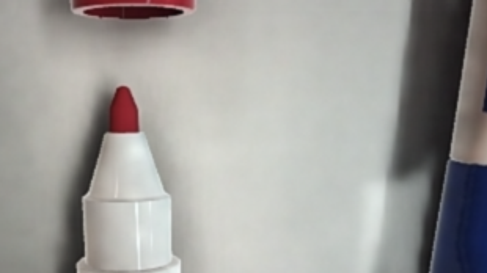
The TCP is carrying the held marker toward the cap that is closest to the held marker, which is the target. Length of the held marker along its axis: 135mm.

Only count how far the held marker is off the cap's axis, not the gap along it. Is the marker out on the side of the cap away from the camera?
Yes
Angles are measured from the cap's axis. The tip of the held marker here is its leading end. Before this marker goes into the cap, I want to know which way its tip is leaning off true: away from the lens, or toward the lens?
Away from the lens
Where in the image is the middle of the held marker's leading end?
(123, 85)
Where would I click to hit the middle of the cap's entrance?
(133, 12)
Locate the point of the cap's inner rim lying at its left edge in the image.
(82, 12)
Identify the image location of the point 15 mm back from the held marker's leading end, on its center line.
(126, 200)
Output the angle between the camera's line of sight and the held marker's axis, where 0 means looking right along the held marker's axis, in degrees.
87
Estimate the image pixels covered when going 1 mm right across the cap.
8.3
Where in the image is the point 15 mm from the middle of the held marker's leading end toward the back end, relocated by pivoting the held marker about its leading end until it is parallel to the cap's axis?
(127, 199)
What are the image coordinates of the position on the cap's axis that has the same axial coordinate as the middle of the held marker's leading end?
(135, 85)
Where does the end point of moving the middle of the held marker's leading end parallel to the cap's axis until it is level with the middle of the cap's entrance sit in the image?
(120, 15)
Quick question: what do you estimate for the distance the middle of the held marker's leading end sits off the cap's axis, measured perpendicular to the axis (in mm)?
4
